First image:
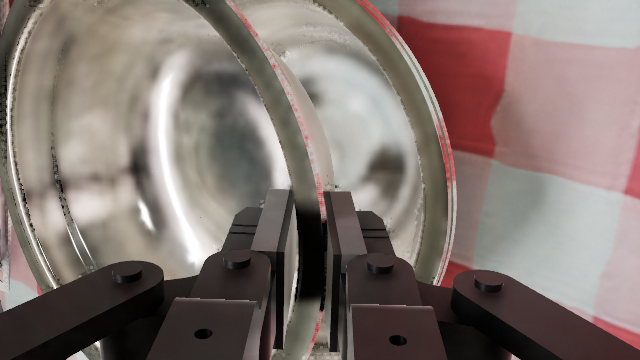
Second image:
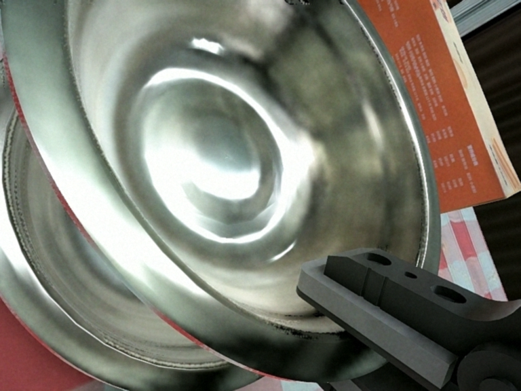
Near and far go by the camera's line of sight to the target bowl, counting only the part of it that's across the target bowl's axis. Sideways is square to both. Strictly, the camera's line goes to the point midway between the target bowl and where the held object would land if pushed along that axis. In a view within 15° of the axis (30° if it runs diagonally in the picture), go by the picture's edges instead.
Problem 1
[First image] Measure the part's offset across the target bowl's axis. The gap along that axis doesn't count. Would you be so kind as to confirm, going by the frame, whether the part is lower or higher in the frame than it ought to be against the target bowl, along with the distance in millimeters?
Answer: Higher, 6.5 mm

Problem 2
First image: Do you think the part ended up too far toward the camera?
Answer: No

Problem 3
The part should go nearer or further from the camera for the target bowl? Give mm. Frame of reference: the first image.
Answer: Nearer, 5.6 mm.

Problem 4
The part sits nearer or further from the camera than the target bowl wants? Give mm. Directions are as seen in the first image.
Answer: Further, 5.6 mm.
